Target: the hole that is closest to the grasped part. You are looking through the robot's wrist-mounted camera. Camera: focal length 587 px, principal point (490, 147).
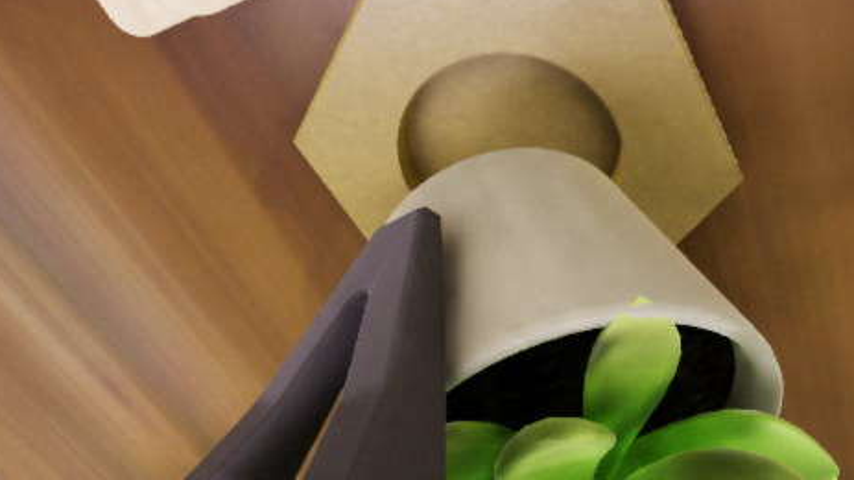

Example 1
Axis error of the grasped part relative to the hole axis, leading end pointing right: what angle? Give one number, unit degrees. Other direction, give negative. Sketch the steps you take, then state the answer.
Leading end at (503, 255)
30 mm back along its center line: (541, 362)
If it were straight, that would be at (482, 359)
The difference has a component of 59.0 px right
At about 5.41 px/mm, that's 59.0 / 5.41 = 10.9 mm
Its tail end leans asin(10.9 / 30) = 21° that way, so its leading end points left
So: -21
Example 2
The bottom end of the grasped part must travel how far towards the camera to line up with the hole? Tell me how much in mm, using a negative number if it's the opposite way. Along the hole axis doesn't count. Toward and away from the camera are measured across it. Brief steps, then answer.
Leading end at (503, 255), hole at (507, 160)
Gap along the axis ≈ 44.3 mm
Pushed straight in, it lands at (523, 159)
Its miss has a component of 5.1 px towards the camera
Scale that way ≈ 2.91 px/mm
Offset = 5.1 / 2.91 = 1.8 mm
So: -1.8
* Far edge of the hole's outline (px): (487, 247)
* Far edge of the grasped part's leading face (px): (483, 344)
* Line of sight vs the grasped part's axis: 44°
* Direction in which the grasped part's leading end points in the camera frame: [-0.22, -0.51, 0.83]
